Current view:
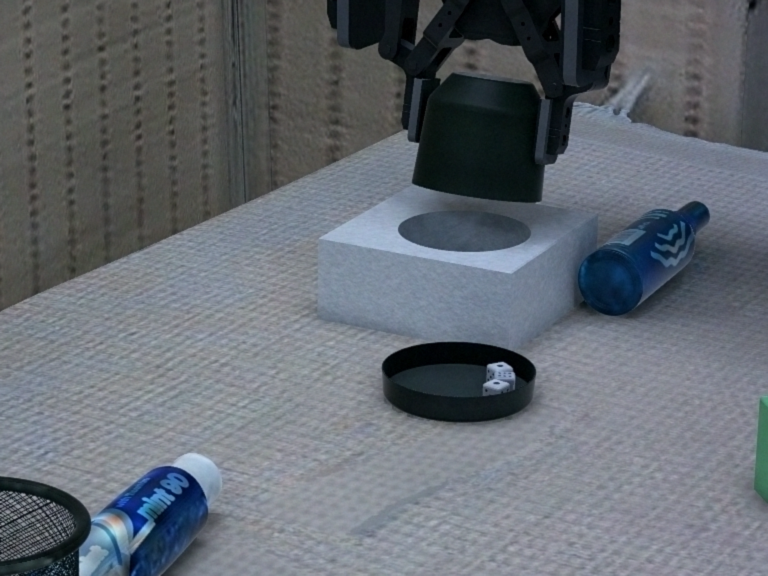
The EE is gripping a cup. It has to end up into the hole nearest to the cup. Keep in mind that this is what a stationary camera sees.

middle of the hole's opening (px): (464, 230)
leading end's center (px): (476, 191)
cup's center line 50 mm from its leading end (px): (488, 105)
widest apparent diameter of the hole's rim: 133 px
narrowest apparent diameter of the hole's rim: 41 px
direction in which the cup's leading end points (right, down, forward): [-0.14, 0.98, 0.14]
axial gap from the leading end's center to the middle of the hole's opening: 23.7 mm
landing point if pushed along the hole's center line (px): (475, 230)
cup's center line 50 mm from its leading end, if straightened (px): (479, 107)

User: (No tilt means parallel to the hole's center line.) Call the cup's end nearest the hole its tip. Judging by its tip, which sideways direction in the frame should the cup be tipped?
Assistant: Right

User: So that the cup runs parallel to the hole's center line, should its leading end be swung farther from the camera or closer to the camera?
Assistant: farther

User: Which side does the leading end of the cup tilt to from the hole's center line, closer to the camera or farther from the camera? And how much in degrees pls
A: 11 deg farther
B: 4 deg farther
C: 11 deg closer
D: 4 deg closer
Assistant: C
